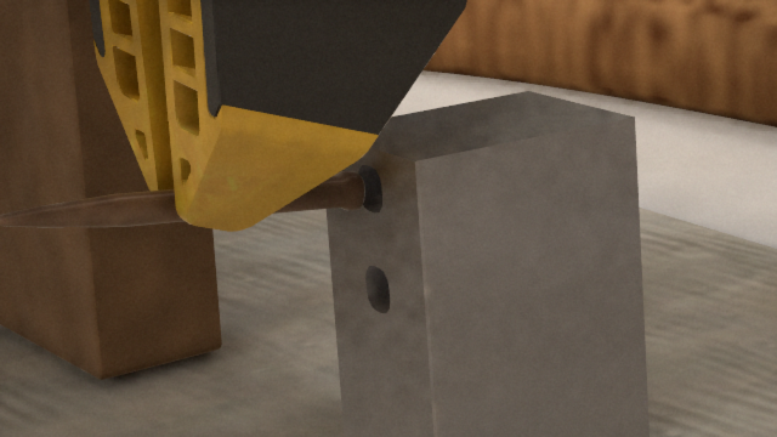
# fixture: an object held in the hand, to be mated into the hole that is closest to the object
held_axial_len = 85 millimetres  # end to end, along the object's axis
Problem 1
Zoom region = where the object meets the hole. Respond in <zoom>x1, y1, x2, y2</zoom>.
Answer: <zoom>270, 140, 400, 270</zoom>
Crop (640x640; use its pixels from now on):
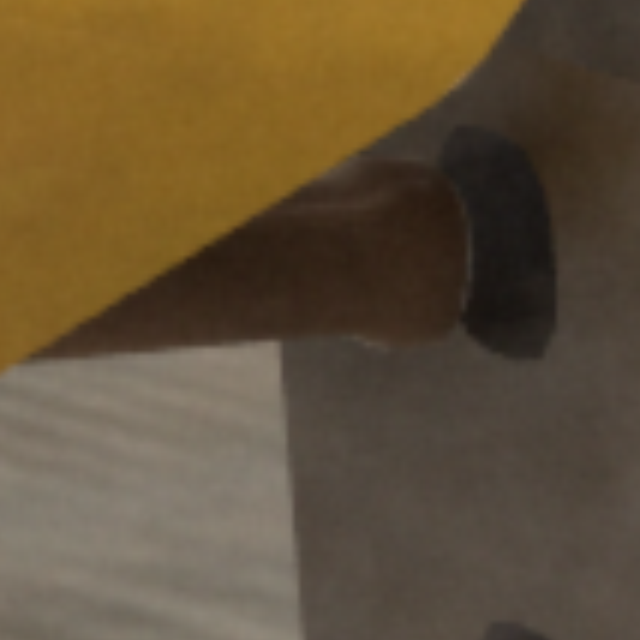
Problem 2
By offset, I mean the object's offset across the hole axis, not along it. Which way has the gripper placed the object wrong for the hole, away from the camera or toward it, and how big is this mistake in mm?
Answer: Away from the camera, 2 mm.
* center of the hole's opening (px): (496, 243)
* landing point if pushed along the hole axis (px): (475, 240)
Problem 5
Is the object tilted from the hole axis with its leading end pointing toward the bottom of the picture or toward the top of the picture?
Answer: down
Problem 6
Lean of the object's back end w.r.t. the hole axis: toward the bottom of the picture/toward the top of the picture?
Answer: up
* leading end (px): (436, 247)
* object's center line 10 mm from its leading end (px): (231, 265)
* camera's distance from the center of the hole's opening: 50.7 cm
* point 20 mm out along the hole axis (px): (86, 327)
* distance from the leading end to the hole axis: 2 mm
